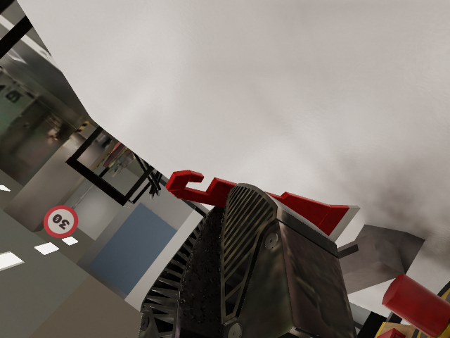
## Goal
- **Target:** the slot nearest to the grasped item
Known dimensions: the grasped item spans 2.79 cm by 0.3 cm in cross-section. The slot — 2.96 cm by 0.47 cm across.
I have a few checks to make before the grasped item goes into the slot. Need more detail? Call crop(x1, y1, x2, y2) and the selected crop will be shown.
crop(250, 150, 410, 310)
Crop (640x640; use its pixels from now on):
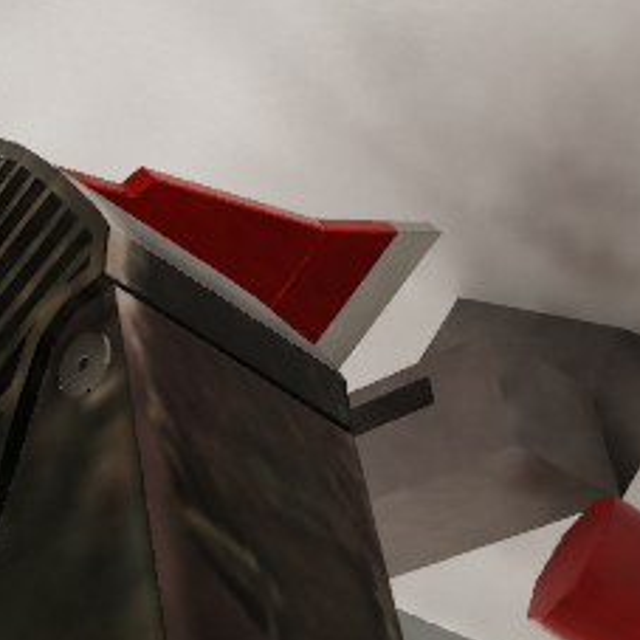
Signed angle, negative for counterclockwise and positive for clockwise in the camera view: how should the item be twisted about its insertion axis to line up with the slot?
29°
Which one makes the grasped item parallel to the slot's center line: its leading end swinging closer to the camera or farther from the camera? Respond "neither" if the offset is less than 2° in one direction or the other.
closer
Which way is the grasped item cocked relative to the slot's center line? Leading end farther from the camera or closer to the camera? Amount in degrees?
farther, 16°
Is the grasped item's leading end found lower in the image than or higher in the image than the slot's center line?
higher
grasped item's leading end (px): (383, 297)
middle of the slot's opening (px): (352, 423)
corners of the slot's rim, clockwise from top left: (276, 441), (428, 375), (434, 403), (280, 468)
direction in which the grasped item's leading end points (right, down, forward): [0.70, 0.22, 0.68]
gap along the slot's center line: 2.7 mm
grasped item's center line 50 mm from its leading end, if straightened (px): (164, 174)
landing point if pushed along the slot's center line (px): (394, 303)
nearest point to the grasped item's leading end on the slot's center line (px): (341, 417)
